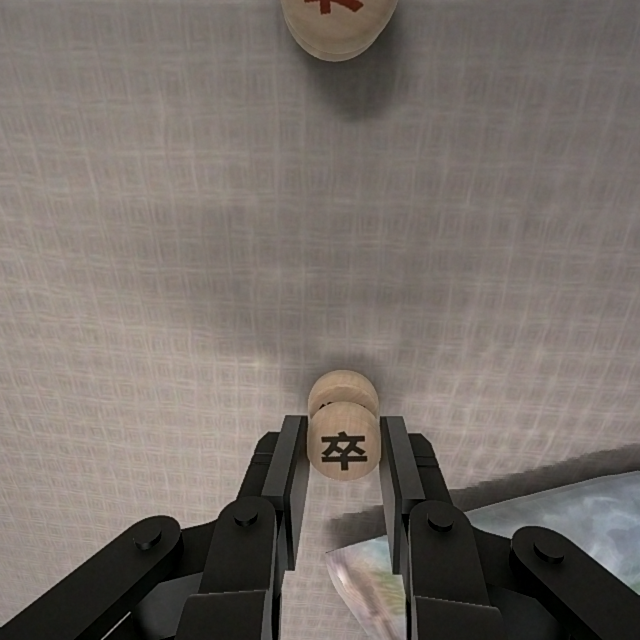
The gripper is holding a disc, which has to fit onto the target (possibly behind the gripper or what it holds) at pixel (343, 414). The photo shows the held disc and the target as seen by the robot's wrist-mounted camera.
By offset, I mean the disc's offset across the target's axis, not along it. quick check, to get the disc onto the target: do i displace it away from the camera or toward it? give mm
toward the camera, 3.2 mm

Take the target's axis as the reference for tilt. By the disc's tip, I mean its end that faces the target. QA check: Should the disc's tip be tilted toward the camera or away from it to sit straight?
The tip should be tilted 9° toward the camera.

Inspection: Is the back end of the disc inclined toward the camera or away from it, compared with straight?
The back end is inclined 9° toward the camera.

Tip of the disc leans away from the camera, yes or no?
Yes
